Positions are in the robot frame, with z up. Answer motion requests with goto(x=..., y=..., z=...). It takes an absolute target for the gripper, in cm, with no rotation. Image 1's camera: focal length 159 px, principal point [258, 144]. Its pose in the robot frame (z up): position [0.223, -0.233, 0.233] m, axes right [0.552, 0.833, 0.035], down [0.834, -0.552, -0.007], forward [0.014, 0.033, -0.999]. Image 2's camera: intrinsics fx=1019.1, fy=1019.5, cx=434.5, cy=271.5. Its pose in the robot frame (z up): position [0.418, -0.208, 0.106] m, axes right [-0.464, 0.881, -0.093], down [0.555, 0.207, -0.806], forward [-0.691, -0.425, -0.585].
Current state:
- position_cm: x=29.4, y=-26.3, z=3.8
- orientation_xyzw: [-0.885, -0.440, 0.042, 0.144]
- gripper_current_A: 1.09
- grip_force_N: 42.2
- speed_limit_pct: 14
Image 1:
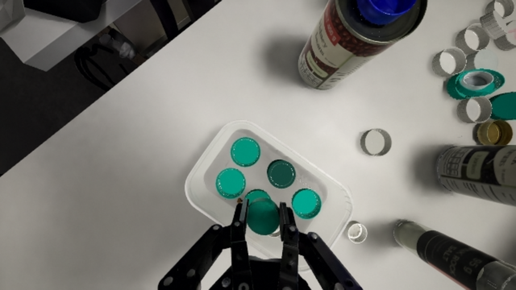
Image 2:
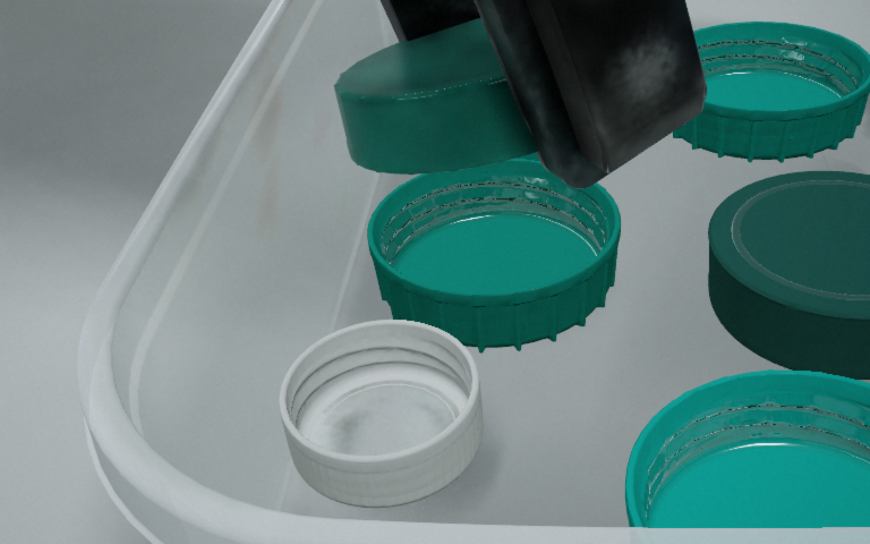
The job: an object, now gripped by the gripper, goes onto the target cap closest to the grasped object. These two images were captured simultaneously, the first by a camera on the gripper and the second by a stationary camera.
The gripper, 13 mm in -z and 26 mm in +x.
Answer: goto(x=32.0, y=-26.3, z=2.5)

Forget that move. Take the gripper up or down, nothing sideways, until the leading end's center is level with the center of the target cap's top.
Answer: goto(x=29.4, y=-26.3, z=1.6)

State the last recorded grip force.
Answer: 42.2 N
